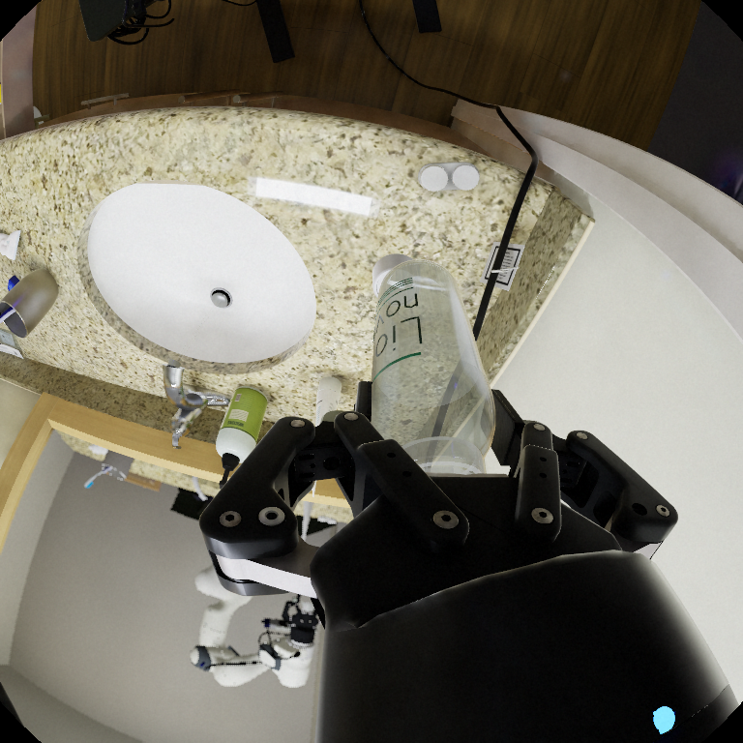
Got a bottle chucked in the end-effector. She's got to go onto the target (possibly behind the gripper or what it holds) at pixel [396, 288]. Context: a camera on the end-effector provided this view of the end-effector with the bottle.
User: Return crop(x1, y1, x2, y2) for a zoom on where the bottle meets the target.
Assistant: crop(270, 240, 520, 490)
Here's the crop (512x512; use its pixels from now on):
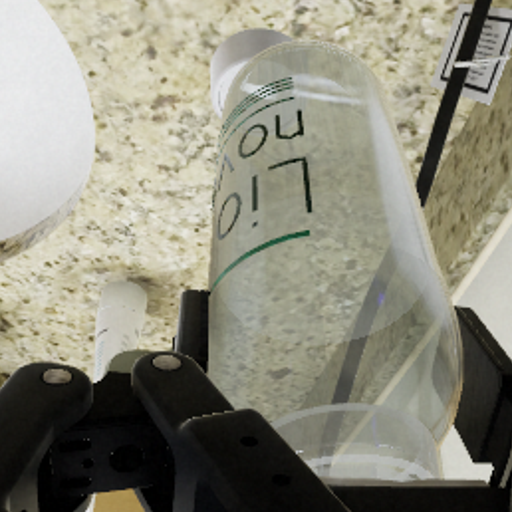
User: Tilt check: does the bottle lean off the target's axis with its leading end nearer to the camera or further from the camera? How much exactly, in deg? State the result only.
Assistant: Further, 2°
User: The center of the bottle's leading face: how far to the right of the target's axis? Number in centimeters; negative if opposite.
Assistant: 1.52
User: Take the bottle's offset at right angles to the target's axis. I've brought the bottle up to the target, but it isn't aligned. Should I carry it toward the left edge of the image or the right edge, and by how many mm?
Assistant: The left edge, 15.2 mm
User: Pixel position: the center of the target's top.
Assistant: [260, 99]
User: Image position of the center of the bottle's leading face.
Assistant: [304, 109]
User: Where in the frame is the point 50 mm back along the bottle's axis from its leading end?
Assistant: [315, 201]
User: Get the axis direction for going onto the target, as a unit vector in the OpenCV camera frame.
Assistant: [0.05, -0.73, 0.69]
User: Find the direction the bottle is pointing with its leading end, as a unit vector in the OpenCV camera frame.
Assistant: [0.04, -0.71, 0.71]
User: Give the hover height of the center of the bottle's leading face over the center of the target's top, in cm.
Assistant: 0.58 cm
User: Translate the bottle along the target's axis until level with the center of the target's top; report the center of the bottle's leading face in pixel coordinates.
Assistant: [304, 100]
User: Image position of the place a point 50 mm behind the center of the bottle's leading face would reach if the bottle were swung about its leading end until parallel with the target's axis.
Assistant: [313, 205]
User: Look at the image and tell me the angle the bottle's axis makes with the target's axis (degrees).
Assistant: 2°
